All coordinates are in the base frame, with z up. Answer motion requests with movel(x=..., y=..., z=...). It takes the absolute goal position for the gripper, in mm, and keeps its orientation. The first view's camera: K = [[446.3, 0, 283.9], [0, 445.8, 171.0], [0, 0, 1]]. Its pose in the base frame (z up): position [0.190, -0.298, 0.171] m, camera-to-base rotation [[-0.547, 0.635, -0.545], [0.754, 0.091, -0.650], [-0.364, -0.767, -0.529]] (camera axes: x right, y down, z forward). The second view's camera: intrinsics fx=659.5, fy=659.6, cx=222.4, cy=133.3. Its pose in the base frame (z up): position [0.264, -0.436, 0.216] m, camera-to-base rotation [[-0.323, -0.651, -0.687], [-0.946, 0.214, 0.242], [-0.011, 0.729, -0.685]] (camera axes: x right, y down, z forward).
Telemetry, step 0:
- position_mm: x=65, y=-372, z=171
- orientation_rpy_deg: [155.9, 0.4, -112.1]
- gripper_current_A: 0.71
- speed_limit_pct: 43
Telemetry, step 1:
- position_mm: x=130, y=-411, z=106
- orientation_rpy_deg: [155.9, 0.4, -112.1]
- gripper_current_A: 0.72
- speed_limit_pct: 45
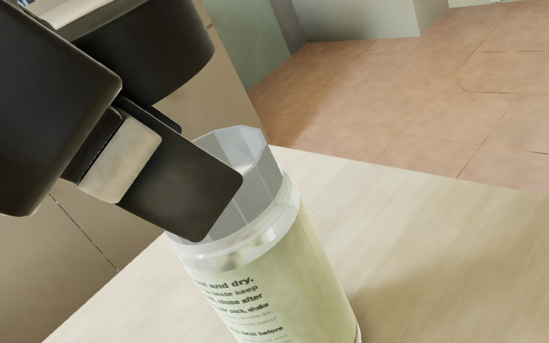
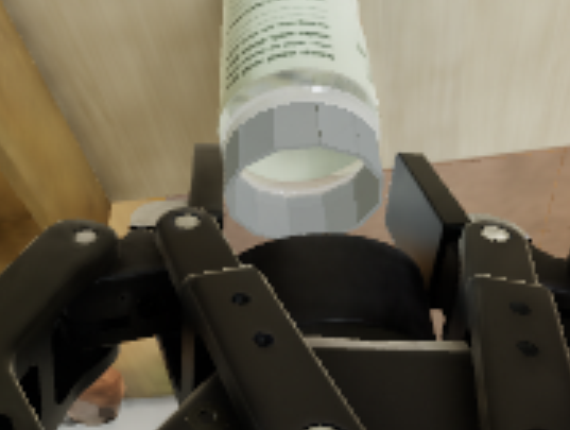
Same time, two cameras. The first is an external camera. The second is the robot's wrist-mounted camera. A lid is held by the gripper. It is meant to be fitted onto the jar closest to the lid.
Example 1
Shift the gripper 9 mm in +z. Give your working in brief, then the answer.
Now at x=130, y=-411, z=106
Move by x=0, y=0, z=9
x: 130 + 0 = 130
y: -411 + 0 = -411
z: 106 + 9 = 115
So: movel(x=130, y=-411, z=115)
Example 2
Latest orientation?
[155.9, 0.4, -112.1]
